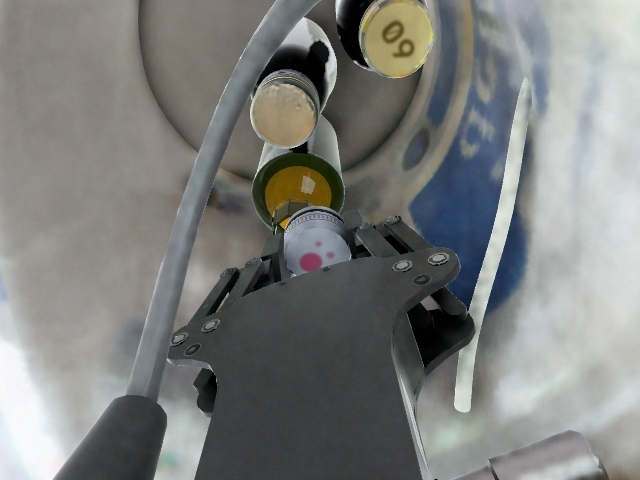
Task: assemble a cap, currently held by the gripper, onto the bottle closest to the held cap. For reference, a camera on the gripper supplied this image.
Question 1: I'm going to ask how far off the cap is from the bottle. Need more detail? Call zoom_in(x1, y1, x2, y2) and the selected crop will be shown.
zoom_in(220, 140, 390, 310)
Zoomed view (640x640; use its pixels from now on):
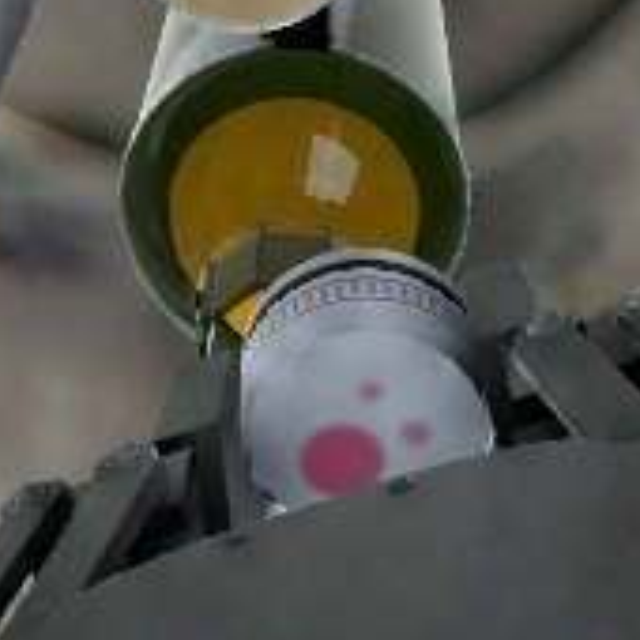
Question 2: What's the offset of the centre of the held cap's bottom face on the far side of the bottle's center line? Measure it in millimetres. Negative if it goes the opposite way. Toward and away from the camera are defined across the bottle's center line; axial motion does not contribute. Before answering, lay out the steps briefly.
Leading end at (362, 356), bottle at (286, 360)
Gap along the axis ≈ 4.0 mm
Pushed straight on, it lands at (362, 338)
Its miss has a component of 25.4 px towards the camera
Scale that way ≈ 6.7 px/mm
Offset = 25.4 / 6.7 = 3.8 mm
Final answer: -3.8
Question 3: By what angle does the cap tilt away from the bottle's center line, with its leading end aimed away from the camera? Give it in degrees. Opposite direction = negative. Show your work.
If it were straight, the cap would be seen about 34° from end-on
It's seen about 29° from end-on
Its back end leans 34 - 29 = 5° towards the camera, so its leading end points away from the camera
Final answer: 5
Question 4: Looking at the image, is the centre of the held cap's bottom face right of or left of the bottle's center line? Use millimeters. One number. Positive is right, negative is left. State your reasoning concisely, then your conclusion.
Leading end at (362, 356), bottle at (286, 360)
Gap along the axis ≈ 4.0 mm
Pushed straight on, it lands at (362, 338)
Its miss has a component of 75.7 px right
Scale that way ≈ 8.08 px/mm
Offset = 75.7 / 8.08 = 9.4 mm
Final answer: 9.4
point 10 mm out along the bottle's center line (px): (282, 407)
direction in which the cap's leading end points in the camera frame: [-0.04, -0.49, 0.87]
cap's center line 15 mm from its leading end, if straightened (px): (362, 431)
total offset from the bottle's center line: 10.1 mm
